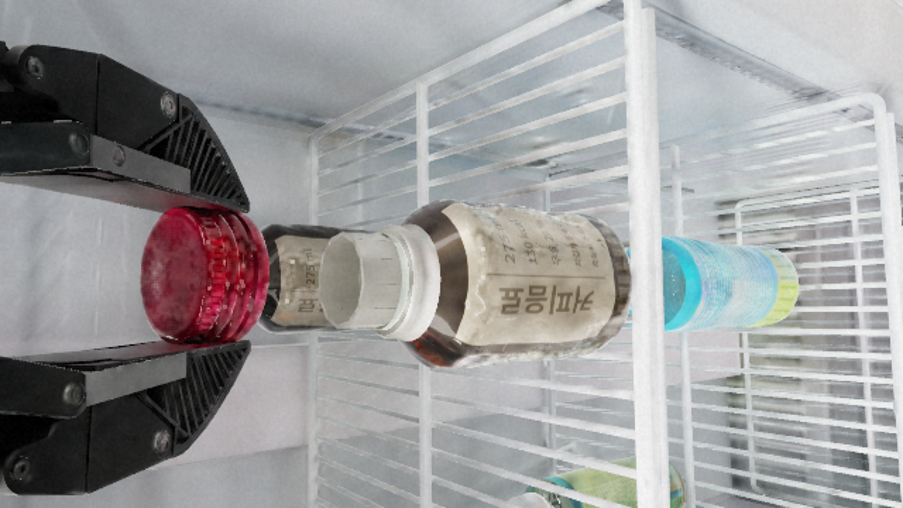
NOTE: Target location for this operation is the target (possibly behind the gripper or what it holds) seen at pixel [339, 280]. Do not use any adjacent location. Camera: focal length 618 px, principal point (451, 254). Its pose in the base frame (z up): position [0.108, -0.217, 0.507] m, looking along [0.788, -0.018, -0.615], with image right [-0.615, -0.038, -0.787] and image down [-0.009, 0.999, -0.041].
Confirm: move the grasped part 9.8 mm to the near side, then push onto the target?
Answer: No. That move goes the wrong way. Tilt the grasped part's rear end 14.2° to the far side, pivoting on its leading end. Move the grasped part 9.8 mm to the far side. Then slide it straight on.
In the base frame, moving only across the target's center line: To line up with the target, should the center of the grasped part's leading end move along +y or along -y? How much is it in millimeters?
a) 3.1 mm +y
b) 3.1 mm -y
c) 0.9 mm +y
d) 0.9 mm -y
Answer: c
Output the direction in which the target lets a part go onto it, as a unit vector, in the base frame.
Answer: [0.00, 0.00, -1.00]
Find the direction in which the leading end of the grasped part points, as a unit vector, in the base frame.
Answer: [0.25, 0.01, -0.97]
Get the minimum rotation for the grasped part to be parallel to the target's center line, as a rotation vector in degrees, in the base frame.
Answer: [-1, 14, 0]
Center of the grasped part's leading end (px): (233, 276)
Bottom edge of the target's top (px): (338, 328)
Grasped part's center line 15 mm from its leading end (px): (184, 275)
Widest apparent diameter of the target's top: 97 px
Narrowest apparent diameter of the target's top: 46 px
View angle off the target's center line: 62.2°
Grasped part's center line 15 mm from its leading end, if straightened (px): (178, 275)
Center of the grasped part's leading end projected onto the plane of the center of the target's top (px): (353, 278)
